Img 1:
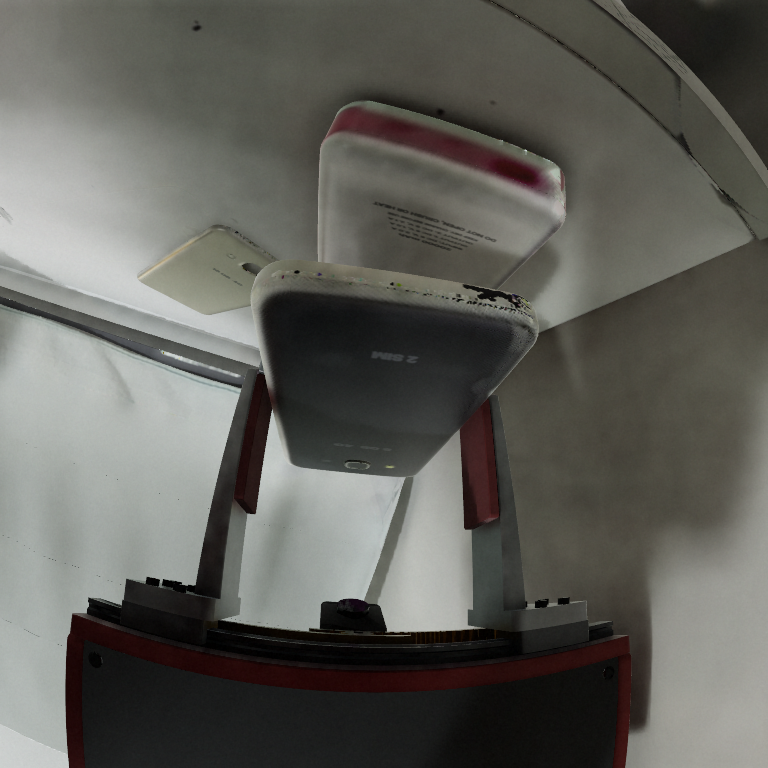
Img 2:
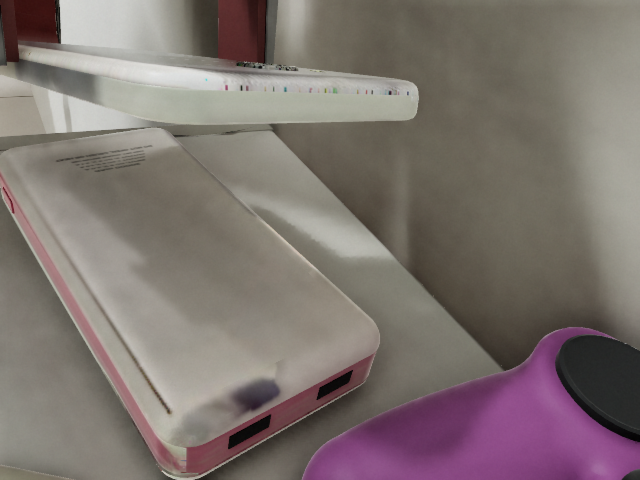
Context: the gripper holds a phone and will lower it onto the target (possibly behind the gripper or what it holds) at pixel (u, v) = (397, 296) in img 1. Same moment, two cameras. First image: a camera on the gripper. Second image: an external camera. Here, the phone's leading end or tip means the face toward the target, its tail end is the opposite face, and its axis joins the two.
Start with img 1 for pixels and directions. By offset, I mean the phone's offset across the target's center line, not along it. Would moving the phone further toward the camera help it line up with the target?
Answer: No
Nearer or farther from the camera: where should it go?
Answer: farther
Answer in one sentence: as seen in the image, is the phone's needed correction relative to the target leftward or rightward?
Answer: Its needed correction is rightward.
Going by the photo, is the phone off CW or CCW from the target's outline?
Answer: It's off 2° CCW.
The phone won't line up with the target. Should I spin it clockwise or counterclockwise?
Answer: Spin it 2° clockwise.
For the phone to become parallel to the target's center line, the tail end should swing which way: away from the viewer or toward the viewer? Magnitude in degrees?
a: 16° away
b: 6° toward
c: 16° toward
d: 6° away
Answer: a
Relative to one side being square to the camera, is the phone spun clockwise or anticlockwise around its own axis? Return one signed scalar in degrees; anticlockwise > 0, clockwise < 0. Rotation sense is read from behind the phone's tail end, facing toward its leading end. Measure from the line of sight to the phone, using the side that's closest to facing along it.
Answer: -6
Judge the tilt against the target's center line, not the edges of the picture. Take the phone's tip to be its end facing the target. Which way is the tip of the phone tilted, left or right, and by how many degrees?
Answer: Left, 9 degrees
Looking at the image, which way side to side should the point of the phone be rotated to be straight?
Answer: Right
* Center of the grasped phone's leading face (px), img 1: (368, 404)
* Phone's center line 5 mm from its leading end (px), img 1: (367, 416)
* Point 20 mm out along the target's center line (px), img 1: (387, 339)
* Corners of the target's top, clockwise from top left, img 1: (327, 152), (560, 227), (426, 360), (320, 332)
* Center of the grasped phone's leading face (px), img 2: (157, 87)
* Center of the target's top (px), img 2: (167, 226)
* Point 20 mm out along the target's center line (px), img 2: (167, 176)
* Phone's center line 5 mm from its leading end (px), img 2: (156, 69)
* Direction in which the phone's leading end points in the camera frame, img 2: [-0.08, 0.94, 0.33]
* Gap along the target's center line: 4.9 cm
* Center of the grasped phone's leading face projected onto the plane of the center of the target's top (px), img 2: (159, 222)
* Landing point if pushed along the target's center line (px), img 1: (395, 292)
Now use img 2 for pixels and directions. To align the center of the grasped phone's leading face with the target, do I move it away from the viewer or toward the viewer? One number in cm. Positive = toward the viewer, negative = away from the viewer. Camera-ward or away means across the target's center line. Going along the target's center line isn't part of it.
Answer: 0.2
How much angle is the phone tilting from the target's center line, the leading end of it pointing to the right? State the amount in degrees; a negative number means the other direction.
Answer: 0
